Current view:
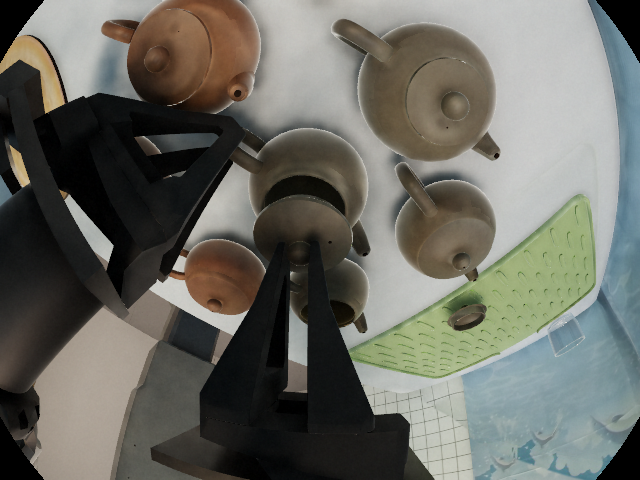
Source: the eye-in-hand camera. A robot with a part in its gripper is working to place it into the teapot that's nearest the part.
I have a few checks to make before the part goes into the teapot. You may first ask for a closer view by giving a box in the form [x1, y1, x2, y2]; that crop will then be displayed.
[210, 160, 380, 330]
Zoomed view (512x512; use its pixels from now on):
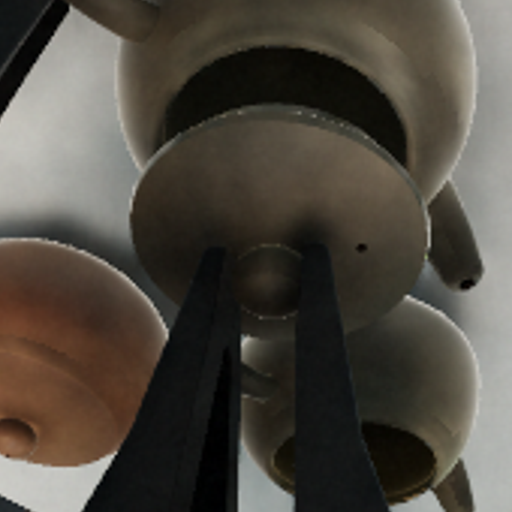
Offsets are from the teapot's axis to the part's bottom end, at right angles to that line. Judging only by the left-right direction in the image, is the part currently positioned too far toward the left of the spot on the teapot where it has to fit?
No
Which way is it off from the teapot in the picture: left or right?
Right
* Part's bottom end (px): (282, 204)
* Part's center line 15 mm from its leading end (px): (274, 263)
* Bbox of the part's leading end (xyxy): [164, 101, 403, 287]
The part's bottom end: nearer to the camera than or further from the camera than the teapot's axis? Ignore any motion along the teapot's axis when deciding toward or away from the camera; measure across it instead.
Further
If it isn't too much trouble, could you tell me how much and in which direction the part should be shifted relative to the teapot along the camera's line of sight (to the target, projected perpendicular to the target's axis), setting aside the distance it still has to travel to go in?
3.9 mm toward the camera
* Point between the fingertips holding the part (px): (270, 258)
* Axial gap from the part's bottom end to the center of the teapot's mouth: 8.9 mm
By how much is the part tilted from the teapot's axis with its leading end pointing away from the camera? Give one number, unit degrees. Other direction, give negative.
-1
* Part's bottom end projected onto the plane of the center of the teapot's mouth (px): (286, 174)
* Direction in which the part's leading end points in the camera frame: [0.04, -0.68, 0.73]
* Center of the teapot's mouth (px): (283, 156)
